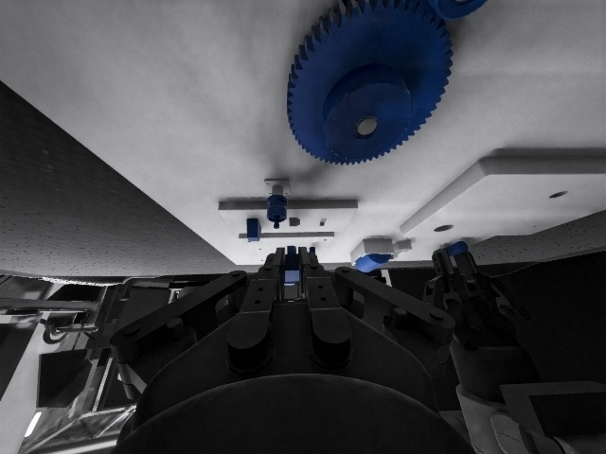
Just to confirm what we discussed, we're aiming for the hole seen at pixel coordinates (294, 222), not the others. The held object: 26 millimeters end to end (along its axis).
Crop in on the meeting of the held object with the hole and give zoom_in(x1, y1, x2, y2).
zoom_in(260, 200, 360, 300)
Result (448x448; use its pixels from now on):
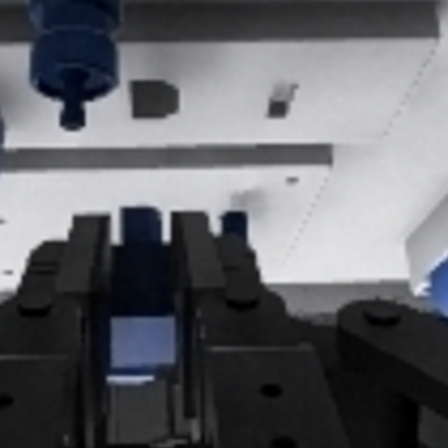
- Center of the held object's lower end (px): (141, 227)
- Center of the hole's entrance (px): (153, 101)
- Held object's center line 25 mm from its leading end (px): (143, 338)
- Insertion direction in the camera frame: [-0.03, -0.91, 0.41]
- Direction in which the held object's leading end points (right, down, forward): [-0.06, -0.77, 0.64]
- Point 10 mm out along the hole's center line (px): (154, 145)
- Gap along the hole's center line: 24.7 mm
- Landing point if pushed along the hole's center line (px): (140, 120)

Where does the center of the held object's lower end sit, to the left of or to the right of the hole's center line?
Left

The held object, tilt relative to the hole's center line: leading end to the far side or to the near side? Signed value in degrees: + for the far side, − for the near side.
15

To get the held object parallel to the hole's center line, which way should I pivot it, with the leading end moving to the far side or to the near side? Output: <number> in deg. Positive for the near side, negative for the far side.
15

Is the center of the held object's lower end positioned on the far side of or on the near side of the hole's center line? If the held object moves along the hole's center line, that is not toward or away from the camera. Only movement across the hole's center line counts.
Far side

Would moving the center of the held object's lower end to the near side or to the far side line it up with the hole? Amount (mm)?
Near side, 9.7 mm

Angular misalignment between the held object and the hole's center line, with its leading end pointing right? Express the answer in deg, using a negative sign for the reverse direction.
-1

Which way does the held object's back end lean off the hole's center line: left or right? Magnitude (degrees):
Right, 1°
